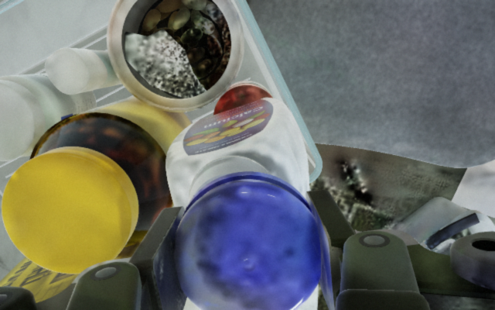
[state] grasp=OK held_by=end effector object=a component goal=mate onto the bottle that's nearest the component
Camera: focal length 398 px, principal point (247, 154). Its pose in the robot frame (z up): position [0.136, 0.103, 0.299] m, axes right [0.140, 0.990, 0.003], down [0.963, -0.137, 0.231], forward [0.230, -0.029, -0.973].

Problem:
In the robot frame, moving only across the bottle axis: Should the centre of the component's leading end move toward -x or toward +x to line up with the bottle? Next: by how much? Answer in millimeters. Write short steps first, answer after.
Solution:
Move to the right ≈ -5.1 mm, along [0.18, 0.98, 0.00]
Move further from the camera ≈ 2.1 mm, along [0.98, -0.18, 0.00]
x: -5.1 × 0.18 + 2.1 × 0.98 = 1.1 mm
=> +x, 1.1 mm
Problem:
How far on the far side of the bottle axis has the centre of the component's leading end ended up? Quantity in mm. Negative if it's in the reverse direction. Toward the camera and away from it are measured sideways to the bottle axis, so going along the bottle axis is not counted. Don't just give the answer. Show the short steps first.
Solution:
Leading end at (248, 237), bottle at (232, 216)
Gap along the axis ≈ 20.7 mm
Pushed straight on, it lands at (248, 210)
Its miss has a component of 5.7 px nearer to the camera
Scale that way ≈ 2.75 px/mm
Offset = 5.7 / 2.75 = 2.1 mm
=> -2.1
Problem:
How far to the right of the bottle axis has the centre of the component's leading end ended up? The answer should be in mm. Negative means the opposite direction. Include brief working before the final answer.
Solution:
Leading end at (248, 237), bottle at (232, 216)
Gap along the axis ≈ 20.7 mm
Pushed straight on, it lands at (248, 210)
Its miss has a component of 14.9 px to the right
Scale that way ≈ 2.93 px/mm
Offset = 14.9 / 2.93 = 5.1 mm
=> 5.1
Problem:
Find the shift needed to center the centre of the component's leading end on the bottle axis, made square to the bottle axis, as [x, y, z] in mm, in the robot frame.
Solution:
[1.1, -5.4, 0.0]
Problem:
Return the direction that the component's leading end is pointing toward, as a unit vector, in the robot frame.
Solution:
[-0.01, 0.01, -1.00]
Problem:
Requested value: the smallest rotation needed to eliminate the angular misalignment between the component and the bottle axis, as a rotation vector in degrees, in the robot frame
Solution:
[0, -1, 0]
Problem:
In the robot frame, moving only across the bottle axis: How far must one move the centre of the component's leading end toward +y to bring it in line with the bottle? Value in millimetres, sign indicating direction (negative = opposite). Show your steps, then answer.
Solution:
Move to the right ≈ -5.1 mm, along [0.18, 0.98, 0.00]
Move further from the camera ≈ 2.1 mm, along [0.98, -0.18, 0.00]
y: -5.1 × 0.98 + 2.1 × -0.18 = -5.4 mm
=> -5.4
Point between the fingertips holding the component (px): (249, 228)
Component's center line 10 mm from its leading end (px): (248, 253)
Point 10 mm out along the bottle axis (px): (231, 228)
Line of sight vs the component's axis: 26°
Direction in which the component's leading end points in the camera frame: [0.00, -0.25, 0.97]
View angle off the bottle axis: 22°
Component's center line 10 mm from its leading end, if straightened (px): (248, 253)
